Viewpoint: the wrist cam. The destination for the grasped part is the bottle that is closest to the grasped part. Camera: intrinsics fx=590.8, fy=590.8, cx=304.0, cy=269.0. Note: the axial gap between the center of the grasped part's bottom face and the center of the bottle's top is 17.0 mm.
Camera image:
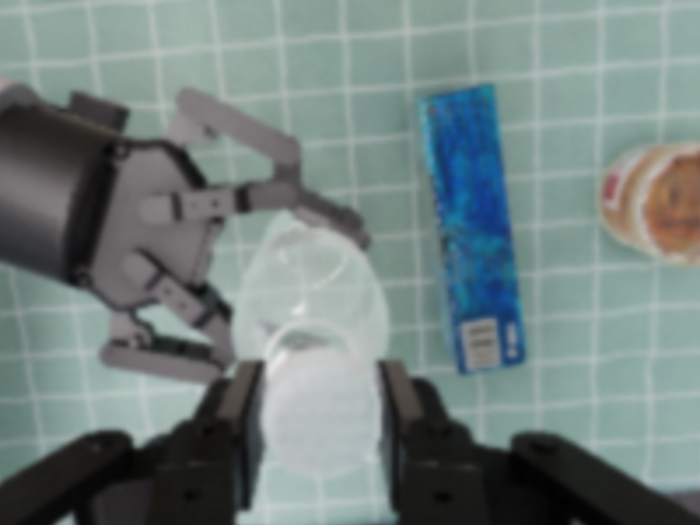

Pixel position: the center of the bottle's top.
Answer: (311, 381)

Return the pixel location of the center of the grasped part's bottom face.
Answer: (321, 400)

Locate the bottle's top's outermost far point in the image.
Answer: (312, 422)

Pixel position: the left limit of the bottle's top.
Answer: (266, 382)

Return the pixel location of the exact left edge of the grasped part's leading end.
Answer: (263, 401)

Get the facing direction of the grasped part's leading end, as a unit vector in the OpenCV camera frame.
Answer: [0.03, -0.22, 0.98]

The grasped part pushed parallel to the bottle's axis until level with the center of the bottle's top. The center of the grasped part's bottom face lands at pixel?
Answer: (320, 375)

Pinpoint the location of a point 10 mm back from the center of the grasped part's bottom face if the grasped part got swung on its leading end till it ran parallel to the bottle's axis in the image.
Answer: (321, 418)

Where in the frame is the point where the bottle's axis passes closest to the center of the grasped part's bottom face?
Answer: (311, 407)
